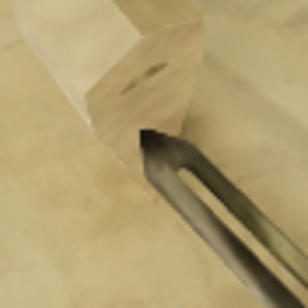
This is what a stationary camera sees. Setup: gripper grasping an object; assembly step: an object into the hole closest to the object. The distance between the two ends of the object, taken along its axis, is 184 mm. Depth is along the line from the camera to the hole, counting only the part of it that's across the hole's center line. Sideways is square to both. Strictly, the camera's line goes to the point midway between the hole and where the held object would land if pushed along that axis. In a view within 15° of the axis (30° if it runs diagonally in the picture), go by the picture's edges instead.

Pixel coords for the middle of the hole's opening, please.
(145, 75)

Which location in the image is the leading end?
(141, 129)

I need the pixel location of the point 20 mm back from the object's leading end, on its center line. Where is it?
(226, 221)

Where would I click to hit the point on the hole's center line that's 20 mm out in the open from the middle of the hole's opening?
(221, 166)

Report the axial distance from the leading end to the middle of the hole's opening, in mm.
7 mm

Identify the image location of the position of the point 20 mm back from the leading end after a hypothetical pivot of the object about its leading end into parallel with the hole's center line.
(217, 226)

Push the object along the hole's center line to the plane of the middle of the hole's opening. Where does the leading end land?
(117, 99)

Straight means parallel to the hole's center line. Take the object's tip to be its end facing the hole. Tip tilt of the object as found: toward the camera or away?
As found, the tip is tilted 5° toward the camera.

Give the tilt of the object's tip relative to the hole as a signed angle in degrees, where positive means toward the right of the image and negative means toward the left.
-4°
